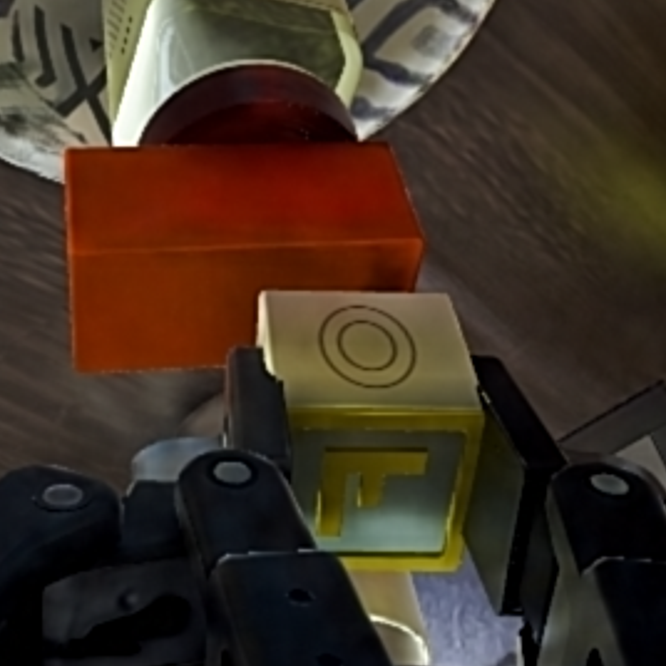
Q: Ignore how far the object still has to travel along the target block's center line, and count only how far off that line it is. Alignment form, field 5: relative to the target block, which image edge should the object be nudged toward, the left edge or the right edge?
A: Left edge
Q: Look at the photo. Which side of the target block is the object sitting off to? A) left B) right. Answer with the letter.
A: B
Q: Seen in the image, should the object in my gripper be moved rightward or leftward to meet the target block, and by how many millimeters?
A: Leftward, 14 mm
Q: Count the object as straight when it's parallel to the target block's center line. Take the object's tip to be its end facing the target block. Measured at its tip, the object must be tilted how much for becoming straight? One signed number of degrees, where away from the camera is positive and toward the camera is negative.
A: -12°
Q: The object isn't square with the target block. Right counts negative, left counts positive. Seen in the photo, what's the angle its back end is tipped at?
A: 4°
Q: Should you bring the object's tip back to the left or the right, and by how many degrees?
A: The left, 4°
